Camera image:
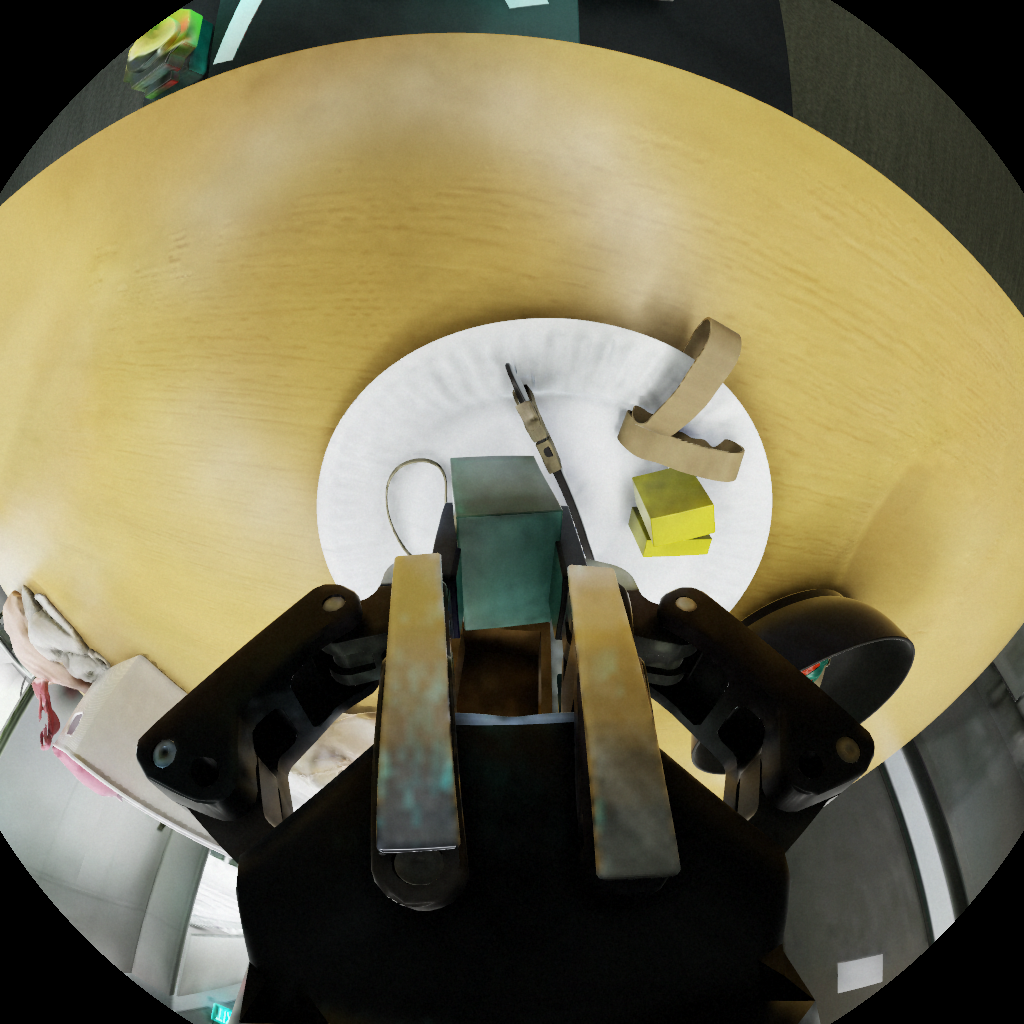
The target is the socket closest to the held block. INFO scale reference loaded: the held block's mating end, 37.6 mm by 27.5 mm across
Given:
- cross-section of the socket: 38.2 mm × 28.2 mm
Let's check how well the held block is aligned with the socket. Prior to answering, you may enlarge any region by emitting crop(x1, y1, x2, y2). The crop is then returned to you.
crop(360, 490, 710, 840)
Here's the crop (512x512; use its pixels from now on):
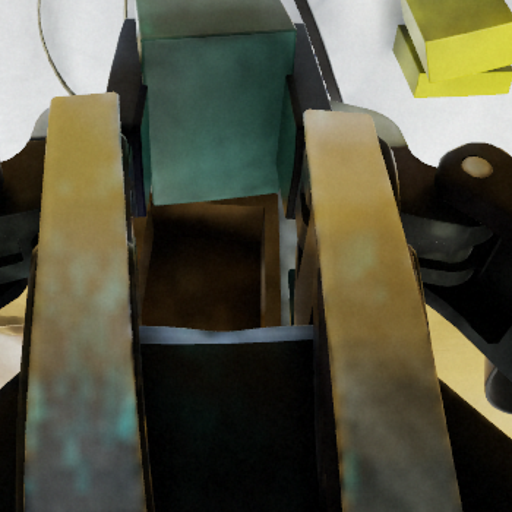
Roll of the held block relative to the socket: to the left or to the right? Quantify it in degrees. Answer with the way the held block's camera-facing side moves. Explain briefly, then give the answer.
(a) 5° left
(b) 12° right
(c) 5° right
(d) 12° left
Across its leading end, its midline runs from (145, 150) to (262, 140)
Matched to the socket, that would run from (145, 142) to (263, 148)
So it's rolled about 12° to the right
=> b
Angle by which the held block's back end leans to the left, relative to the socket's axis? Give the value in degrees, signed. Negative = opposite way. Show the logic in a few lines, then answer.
Leading end at (204, 145)
30 mm back along its center line: (205, 31)
If it were straight, that would be at (204, 37)
The difference has a component of 1.1 px to the right
At about 5.0 px/mm, that's 1.1 / 5.0 = 0.2 mm
Its back end leans asin(0.2 / 30) = 0° that way
=> 0
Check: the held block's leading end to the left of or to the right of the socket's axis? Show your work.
Leading end at (204, 145), socket at (201, 267)
Gap along the axis ≈ 16.5 mm
Pushed straight in, it lands at (204, 193)
Its miss has a component of 3.6 px to the right
Scale that way ≈ 4.28 px/mm
Offset = 3.6 / 4.28 = 0.8 mm
=> Right
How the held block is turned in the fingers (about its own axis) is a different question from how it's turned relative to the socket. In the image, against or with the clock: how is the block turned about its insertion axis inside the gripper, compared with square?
against the clock
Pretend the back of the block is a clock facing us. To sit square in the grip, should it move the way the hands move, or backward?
It should move the way the hands move, 8°.
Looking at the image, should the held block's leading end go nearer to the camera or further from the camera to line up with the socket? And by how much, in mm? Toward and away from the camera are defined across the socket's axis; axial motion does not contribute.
22.4 mm nearer
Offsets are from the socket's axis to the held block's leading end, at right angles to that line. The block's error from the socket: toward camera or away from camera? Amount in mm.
Away from camera, 22.4 mm.
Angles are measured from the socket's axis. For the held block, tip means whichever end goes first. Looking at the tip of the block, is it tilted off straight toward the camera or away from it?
Toward
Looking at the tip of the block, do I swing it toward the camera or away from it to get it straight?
Away
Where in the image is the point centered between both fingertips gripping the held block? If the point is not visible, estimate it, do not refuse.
(213, 60)
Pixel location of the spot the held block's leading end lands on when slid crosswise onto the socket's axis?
(201, 222)
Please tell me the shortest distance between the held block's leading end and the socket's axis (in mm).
22.5
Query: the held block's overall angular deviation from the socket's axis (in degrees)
4
